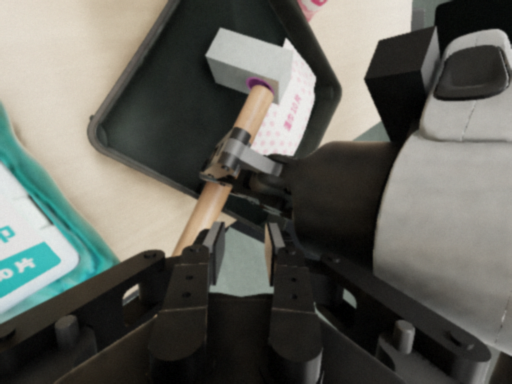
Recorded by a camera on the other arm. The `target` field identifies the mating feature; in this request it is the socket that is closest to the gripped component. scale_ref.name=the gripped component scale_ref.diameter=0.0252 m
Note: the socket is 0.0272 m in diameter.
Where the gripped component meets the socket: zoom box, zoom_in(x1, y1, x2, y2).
zoom_in(210, 40, 310, 140)
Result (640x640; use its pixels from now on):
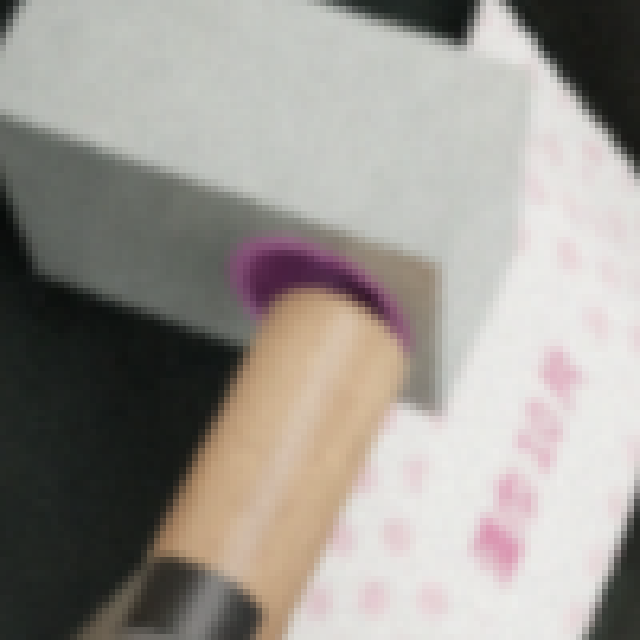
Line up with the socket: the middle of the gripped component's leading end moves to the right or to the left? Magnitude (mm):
5.1 mm left
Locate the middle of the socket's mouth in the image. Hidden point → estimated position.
[319, 308]
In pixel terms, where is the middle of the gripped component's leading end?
[341, 335]
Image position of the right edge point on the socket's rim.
[392, 348]
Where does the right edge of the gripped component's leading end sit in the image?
[406, 371]
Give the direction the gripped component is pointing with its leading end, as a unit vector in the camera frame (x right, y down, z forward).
[0.40, -0.90, 0.17]
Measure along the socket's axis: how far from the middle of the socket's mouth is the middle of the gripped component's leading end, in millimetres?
2.5 mm
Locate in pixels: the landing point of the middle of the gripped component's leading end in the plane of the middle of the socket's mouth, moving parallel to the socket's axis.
[347, 323]
